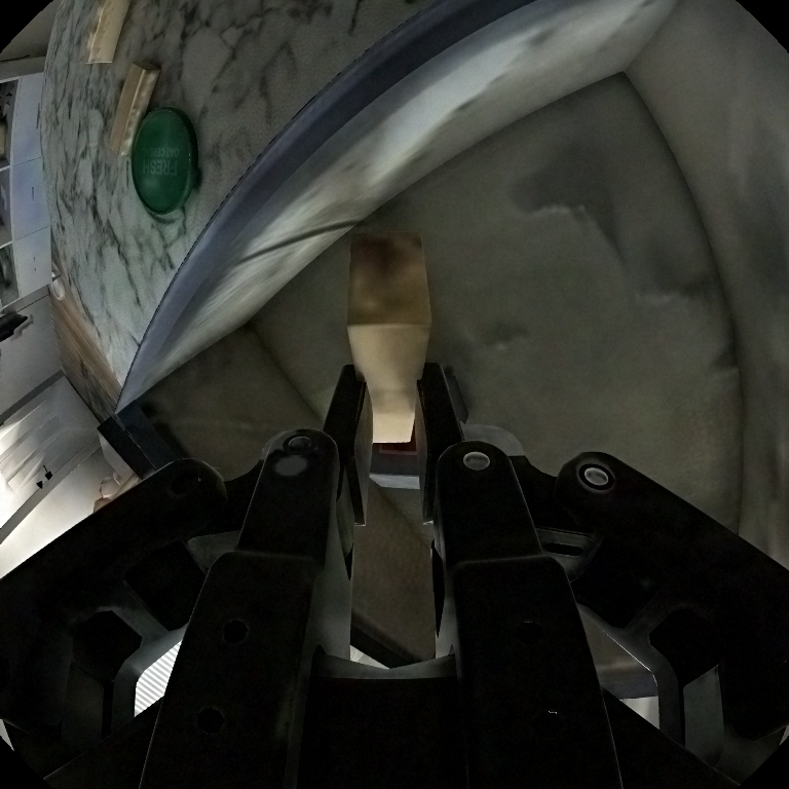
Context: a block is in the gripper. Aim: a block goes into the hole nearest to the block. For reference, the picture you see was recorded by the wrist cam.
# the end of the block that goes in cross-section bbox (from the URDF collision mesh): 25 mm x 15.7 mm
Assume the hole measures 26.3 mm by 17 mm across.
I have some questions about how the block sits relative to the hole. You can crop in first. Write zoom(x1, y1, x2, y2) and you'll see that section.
zoom(160, 230, 500, 570)
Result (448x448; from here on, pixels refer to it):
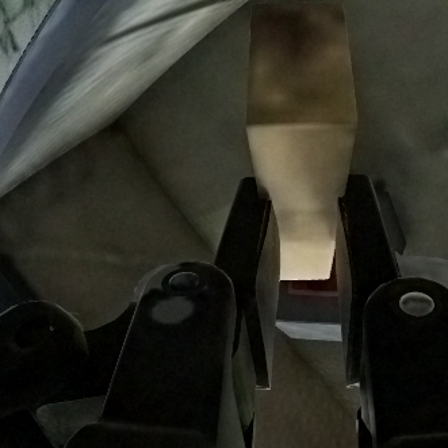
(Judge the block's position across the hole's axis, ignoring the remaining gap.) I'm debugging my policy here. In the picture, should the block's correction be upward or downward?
Upward
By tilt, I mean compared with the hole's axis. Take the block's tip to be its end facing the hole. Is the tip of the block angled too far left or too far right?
Too far left
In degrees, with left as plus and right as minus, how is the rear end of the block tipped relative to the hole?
-16°
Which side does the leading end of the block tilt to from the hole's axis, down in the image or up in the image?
up
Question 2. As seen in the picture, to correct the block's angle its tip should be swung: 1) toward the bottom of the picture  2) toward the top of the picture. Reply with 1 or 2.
1
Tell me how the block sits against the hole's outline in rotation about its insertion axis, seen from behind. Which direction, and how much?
Counterclockwise, 9 degrees
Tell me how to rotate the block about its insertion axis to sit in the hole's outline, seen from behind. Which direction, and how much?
Clockwise, 9 degrees
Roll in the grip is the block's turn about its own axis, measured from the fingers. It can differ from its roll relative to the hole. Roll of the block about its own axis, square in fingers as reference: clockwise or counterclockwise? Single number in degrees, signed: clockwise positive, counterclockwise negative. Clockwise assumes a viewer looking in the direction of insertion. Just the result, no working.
-2
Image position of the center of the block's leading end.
(301, 239)
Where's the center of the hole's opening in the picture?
(320, 254)
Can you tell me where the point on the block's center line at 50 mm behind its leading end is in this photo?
(293, 146)
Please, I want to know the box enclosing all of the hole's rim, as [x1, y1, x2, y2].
[291, 219, 348, 291]
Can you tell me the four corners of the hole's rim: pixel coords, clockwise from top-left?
(302, 220), (348, 219), (340, 291), (291, 289)
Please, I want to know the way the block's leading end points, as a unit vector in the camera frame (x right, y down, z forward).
[0.01, 0.40, 0.92]
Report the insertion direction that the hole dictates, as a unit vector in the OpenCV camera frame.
[0.29, 0.47, 0.83]
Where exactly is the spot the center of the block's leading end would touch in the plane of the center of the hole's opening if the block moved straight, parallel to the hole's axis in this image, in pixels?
(322, 270)
